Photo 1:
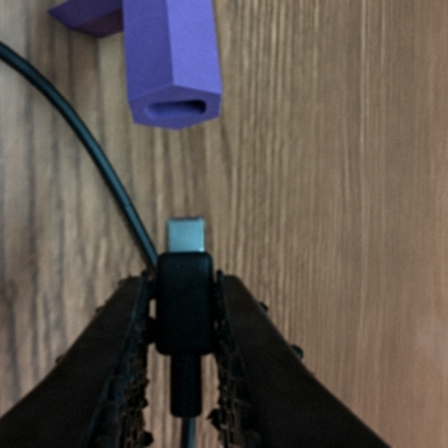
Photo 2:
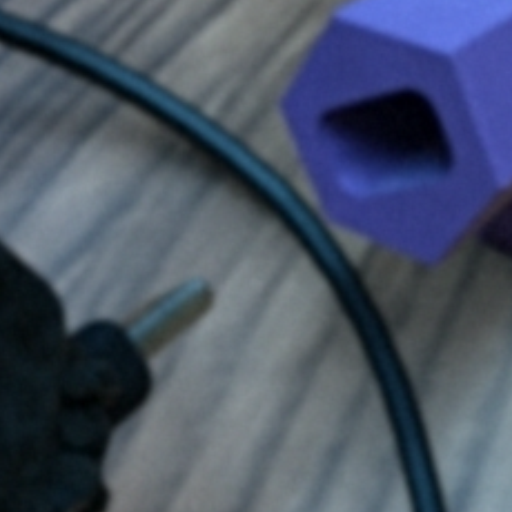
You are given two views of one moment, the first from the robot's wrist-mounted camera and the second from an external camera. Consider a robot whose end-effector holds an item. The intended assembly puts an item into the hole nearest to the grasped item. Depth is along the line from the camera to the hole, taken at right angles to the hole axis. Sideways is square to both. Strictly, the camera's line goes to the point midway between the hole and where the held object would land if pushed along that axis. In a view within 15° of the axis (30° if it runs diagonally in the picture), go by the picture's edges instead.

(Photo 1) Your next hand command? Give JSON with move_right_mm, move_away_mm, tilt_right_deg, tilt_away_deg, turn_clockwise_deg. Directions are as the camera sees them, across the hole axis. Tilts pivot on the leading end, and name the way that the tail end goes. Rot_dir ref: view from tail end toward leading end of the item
{"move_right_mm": 0.0, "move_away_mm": -0.5, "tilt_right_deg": 4, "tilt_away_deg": -1, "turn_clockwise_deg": 10}
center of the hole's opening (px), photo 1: [176, 109]
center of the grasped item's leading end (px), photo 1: [184, 216]
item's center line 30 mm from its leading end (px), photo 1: [186, 379]
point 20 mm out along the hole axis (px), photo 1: [183, 198]
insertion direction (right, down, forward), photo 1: [-0.09, -0.93, 0.35]
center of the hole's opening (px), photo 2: [382, 144]
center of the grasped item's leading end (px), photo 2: [187, 298]
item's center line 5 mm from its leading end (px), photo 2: [134, 339]
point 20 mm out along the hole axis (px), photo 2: [220, 263]
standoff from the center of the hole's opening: 23.8 mm
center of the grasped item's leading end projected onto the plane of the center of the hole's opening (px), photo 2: [385, 149]
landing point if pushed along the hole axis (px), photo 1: [176, 110]
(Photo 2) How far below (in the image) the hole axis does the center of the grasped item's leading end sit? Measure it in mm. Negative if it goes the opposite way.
0.5
